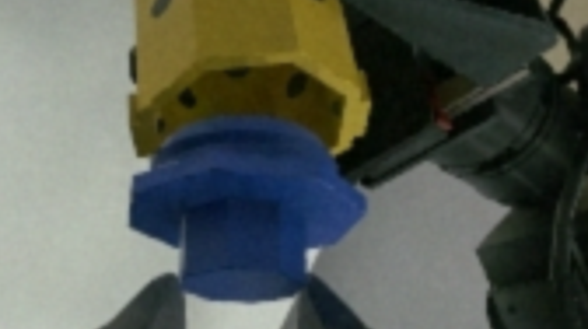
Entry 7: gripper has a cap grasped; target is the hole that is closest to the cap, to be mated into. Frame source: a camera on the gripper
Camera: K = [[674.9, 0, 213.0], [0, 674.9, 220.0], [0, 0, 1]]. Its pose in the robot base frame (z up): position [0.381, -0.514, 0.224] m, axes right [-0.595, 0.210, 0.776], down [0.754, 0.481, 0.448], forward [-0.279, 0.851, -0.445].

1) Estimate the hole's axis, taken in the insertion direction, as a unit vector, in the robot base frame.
[-0.74, 0.00, -0.67]
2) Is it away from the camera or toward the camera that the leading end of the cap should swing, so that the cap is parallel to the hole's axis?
away
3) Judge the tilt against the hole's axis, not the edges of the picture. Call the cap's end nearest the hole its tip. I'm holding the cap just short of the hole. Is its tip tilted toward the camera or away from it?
Toward the camera.
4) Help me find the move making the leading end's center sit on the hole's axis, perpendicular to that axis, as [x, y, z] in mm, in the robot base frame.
[-1.3, 0.3, 1.5]
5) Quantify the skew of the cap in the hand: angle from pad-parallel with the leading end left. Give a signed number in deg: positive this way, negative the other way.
-1
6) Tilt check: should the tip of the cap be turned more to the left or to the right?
left
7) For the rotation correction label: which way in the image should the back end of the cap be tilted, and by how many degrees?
Right, 7°
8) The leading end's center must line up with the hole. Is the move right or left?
right
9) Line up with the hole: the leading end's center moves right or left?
right
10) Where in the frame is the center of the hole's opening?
(249, 131)
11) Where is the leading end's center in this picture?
(243, 155)
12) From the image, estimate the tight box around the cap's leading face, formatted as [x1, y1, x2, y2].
[158, 112, 329, 189]
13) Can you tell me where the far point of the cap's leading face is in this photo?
(249, 189)
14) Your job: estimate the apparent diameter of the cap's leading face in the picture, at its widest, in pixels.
171
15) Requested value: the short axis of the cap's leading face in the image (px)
77
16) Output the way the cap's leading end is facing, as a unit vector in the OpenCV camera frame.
[0.03, -0.93, 0.36]
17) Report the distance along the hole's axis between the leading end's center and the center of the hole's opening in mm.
6.1 mm
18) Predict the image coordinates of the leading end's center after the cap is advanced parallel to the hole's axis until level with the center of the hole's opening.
(240, 132)
